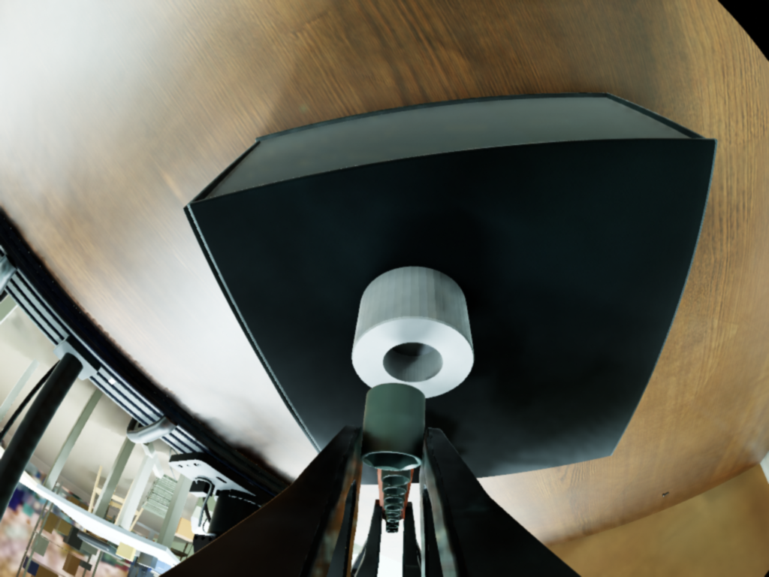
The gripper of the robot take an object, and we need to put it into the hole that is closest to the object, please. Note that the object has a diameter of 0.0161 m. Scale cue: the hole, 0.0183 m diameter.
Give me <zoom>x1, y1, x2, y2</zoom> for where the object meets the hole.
<zoom>300, 300, 500, 500</zoom>
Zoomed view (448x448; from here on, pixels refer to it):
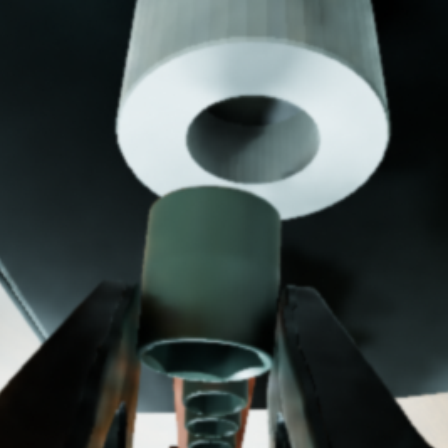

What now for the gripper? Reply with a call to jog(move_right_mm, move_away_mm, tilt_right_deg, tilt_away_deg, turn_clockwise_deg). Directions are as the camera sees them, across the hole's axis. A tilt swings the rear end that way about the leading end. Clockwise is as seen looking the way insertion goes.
jog(4.6, 2.5, 1, -9, 0)

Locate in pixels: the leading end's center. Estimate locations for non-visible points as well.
(215, 215)

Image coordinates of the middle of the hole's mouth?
(253, 142)

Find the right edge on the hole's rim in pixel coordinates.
(320, 143)

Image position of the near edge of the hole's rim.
(255, 95)

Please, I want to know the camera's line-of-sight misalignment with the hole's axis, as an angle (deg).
48.4°

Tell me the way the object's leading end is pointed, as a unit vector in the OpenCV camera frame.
[0.08, -0.72, 0.69]

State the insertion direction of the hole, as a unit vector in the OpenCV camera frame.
[0.06, -0.60, 0.79]

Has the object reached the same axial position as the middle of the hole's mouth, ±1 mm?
no

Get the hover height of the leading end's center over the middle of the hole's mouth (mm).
14.4 mm

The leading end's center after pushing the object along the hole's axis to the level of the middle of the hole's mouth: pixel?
(219, 129)

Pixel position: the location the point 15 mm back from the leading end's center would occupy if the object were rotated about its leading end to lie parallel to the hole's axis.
(209, 320)
